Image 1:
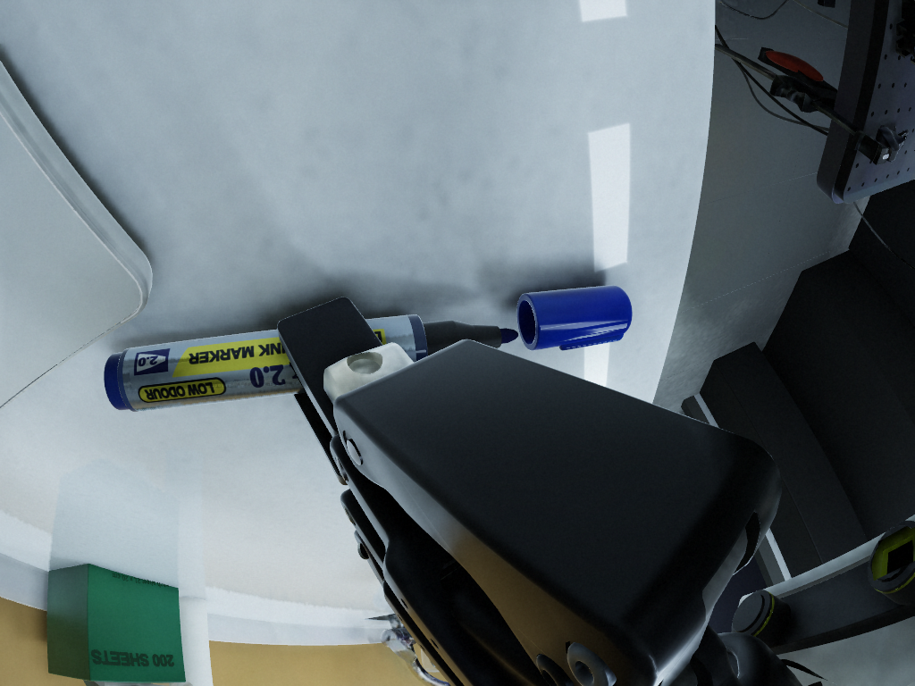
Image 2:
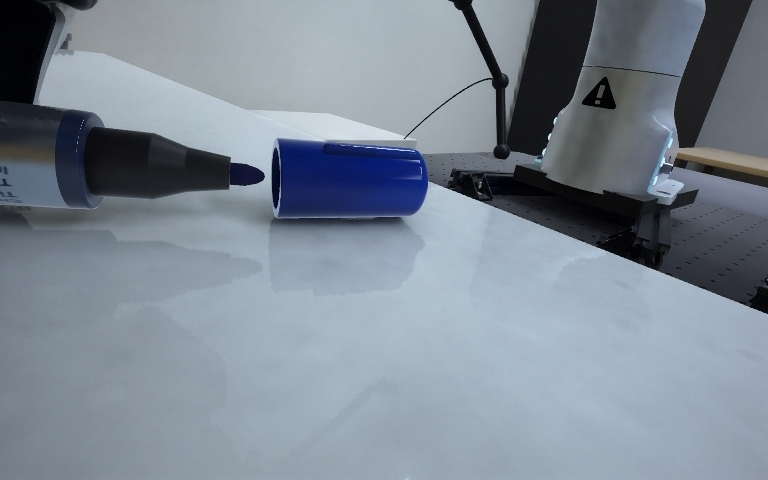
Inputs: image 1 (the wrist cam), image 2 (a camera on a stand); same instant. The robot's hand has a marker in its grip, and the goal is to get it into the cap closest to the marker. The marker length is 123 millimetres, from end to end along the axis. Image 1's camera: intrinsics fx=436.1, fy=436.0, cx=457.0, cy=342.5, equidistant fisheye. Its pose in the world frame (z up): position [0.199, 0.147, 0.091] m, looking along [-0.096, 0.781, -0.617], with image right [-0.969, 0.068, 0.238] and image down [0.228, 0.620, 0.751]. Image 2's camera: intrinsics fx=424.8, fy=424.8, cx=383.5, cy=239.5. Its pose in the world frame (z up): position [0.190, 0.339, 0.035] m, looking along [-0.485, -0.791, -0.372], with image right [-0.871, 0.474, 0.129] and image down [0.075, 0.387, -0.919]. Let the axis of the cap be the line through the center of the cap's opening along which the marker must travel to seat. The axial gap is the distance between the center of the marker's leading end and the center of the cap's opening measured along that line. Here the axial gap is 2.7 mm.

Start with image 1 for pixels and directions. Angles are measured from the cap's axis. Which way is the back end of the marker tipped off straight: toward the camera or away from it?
The back end is tipped toward the camera.
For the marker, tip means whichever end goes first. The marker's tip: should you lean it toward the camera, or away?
toward
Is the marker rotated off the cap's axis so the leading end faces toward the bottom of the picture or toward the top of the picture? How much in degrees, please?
1° down
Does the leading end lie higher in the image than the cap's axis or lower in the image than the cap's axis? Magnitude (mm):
3.2 mm lower
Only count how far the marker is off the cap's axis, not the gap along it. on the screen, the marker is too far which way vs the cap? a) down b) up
a
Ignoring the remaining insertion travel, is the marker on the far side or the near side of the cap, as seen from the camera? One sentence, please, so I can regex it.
It is on the far side.
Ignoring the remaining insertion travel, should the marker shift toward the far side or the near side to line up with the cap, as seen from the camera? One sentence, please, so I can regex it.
It should shift toward the near side.
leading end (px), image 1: (518, 334)
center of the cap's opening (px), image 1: (526, 322)
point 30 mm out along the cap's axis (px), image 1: (430, 335)
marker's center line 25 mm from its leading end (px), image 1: (440, 343)
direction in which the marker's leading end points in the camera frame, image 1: [0.95, -0.11, 0.29]
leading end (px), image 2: (265, 176)
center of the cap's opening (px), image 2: (275, 178)
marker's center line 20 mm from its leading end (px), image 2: (160, 167)
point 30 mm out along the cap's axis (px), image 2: (119, 173)
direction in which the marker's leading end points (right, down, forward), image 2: [0.95, 0.05, 0.31]
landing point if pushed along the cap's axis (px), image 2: (278, 177)
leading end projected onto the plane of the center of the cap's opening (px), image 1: (526, 333)
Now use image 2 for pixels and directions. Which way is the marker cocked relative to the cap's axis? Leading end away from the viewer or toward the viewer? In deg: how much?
4° toward
